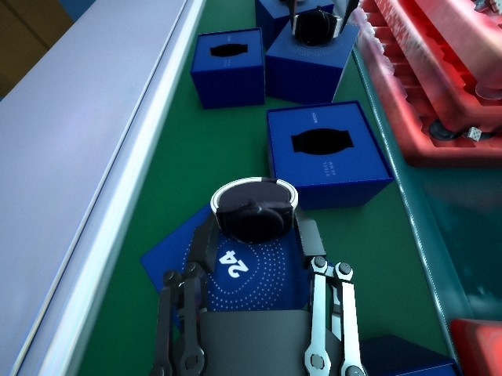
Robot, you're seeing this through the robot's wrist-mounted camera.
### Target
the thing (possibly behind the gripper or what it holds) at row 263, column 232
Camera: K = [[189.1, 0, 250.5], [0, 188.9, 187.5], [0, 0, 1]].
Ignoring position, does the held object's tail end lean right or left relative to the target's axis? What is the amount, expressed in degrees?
Left, 2°
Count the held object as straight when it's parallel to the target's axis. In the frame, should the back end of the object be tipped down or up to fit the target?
down
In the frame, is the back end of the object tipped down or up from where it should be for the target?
up
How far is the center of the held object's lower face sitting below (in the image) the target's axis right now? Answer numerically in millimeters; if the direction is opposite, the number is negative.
-16.0
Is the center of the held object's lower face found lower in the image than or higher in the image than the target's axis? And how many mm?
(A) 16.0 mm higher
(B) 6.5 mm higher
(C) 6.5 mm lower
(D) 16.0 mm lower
A
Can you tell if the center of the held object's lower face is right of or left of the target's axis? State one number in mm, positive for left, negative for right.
-22.9
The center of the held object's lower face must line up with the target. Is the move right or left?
Left
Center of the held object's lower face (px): [257, 241]
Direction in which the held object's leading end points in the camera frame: [0.11, 0.78, 0.62]
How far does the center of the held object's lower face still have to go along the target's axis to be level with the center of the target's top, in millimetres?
Can't tell exactly from nearly end-on: roughly 0 to 17 mm. A look from the side would help.
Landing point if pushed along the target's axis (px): [258, 244]
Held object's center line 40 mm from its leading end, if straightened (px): [254, 229]
